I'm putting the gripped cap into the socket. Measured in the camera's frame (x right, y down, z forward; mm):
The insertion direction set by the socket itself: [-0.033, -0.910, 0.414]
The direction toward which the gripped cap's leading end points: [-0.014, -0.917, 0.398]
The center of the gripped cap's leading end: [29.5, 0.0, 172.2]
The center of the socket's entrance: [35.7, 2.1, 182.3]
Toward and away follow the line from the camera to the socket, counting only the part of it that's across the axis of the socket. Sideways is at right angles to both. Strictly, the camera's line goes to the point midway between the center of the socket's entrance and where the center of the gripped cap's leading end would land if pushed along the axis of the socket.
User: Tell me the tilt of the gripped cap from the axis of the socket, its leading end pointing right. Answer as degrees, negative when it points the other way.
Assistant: 1
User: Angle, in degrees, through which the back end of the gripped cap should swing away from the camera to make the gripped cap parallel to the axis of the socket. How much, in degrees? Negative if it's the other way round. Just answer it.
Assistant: -1
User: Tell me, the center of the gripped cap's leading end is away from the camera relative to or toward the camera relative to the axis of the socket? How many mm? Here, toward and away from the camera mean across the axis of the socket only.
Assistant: Toward, 11 mm
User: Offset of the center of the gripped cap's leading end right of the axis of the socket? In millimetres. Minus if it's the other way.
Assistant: -4
